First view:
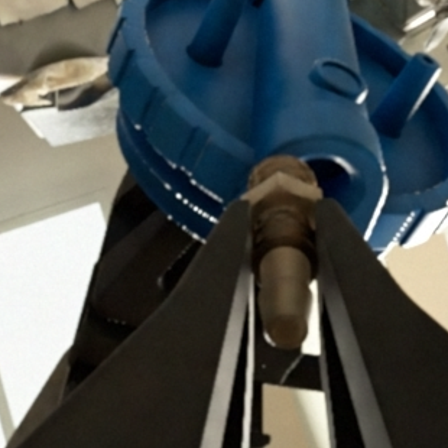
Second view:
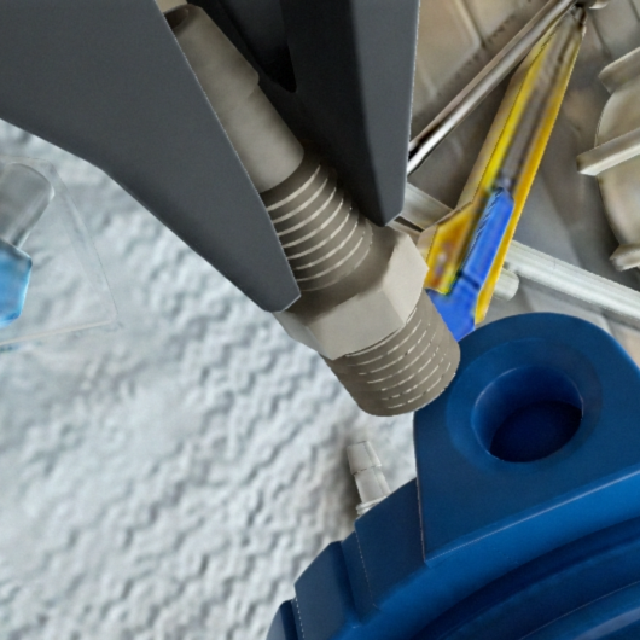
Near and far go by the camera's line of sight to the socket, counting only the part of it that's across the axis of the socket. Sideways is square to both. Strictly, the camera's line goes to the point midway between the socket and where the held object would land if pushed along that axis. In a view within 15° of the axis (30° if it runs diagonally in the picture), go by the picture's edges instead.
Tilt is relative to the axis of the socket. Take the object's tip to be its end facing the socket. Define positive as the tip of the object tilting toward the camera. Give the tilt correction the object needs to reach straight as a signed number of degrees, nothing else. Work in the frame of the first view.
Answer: 14

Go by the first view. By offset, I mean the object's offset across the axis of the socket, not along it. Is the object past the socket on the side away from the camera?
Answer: No

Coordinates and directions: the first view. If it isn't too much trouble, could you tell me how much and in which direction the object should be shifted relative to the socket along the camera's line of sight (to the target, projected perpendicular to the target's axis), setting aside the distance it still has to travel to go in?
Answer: 8.4 mm away from the camera

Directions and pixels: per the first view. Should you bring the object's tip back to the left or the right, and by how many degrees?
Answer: The right, 2°

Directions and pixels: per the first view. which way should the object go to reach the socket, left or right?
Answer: right

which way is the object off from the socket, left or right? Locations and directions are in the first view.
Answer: left

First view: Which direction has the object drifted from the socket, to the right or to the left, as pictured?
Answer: It has drifted to the left.
